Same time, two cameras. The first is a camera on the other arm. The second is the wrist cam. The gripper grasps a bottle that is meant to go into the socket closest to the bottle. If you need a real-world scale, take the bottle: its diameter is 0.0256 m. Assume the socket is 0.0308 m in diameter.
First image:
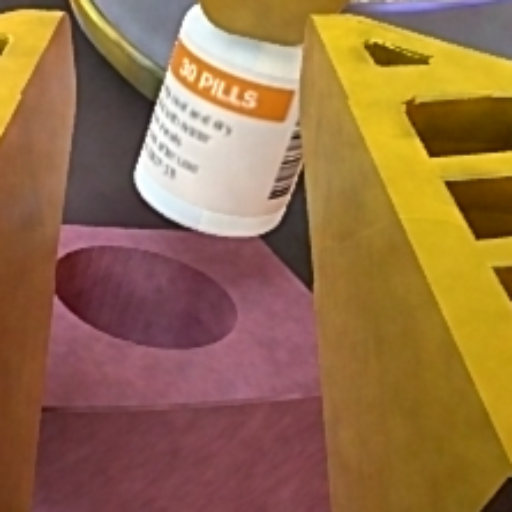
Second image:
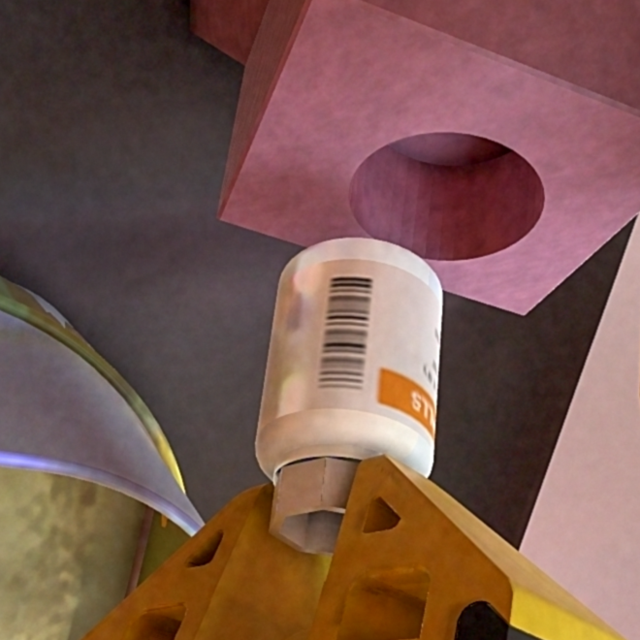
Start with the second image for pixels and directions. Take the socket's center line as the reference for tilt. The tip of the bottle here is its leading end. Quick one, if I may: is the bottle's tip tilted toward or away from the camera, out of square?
Away
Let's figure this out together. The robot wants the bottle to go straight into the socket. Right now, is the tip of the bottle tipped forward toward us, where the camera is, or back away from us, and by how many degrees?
Back away from us, 4 degrees.
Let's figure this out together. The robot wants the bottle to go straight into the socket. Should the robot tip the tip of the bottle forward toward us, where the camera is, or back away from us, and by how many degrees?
Forward toward us, 4 degrees.
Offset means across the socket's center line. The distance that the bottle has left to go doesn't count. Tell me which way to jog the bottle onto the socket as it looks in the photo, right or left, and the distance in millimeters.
Right, 11.7 millimeters
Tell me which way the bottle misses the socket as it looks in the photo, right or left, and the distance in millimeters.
Left, 11.7 millimeters
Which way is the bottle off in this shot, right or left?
It's off to the left.
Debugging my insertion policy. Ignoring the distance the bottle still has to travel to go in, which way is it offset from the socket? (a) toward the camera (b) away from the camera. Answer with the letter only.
b
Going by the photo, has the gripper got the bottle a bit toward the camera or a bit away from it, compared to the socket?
A bit away from the camera, 2.9 mm.
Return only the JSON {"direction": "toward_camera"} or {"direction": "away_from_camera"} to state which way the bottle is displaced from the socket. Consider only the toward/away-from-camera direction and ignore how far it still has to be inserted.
{"direction": "away_from_camera"}
